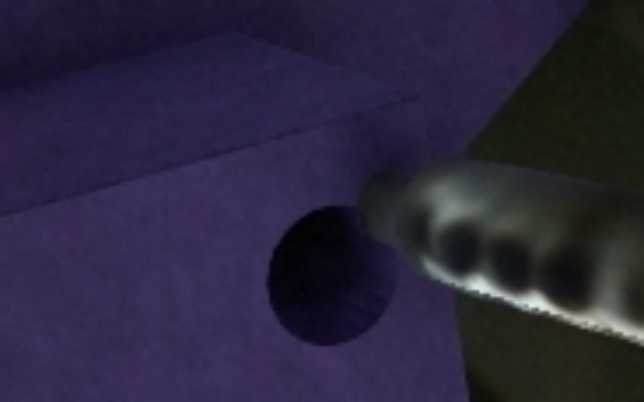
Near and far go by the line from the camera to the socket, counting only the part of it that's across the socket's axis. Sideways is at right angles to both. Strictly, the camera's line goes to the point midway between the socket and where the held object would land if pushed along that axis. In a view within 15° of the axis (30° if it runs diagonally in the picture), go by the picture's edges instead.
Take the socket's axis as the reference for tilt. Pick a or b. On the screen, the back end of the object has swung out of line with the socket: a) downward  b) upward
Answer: b
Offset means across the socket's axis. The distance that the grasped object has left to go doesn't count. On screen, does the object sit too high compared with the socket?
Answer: Yes
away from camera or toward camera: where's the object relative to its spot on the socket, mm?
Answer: away from camera, 1.3 mm
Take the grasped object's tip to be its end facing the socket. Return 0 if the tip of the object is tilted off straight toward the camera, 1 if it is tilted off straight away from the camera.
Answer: 1
